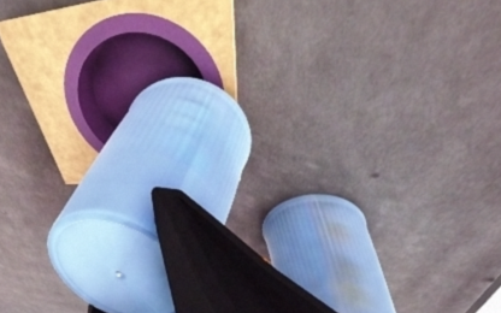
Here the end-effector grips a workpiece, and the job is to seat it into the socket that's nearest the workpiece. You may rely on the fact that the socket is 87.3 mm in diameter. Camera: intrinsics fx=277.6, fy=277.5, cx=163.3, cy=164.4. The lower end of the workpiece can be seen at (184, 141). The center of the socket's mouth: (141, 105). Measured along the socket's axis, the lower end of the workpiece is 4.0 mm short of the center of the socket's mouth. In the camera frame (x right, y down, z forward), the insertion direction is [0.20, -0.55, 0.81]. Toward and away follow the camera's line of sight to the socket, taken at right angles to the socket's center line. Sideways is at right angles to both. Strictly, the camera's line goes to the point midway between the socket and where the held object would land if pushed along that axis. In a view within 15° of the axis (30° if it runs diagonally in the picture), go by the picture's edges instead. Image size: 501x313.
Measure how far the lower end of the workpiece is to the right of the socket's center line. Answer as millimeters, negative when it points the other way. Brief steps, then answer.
Leading end at (184, 141), socket at (141, 105)
Gap along the axis ≈ 4.0 mm
Pushed straight in, it lands at (185, 138)
Its miss has a component of 54.0 px right
Scale that way ≈ 1.52 px/mm
Offset = 54.0 / 1.52 = 35.5 mm
Answer: 35.5
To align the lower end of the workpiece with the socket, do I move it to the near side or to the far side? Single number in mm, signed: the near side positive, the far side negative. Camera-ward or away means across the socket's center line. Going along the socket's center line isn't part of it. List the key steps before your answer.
Leading end at (184, 141), socket at (141, 105)
Gap along the axis ≈ 4.0 mm
Pushed straight in, it lands at (185, 138)
Its miss has a component of 9.7 px to the far side
Scale that way ≈ 1.35 px/mm
Offset = 9.7 / 1.35 = 7.2 mm
Answer: 7.2
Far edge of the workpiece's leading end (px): (160, 184)
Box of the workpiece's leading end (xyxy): [125, 76, 250, 192]
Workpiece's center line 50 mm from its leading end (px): (163, 183)
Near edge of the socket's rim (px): (167, 40)
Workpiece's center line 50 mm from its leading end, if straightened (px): (171, 187)
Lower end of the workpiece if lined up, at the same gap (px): (139, 108)
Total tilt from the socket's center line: 5 deg
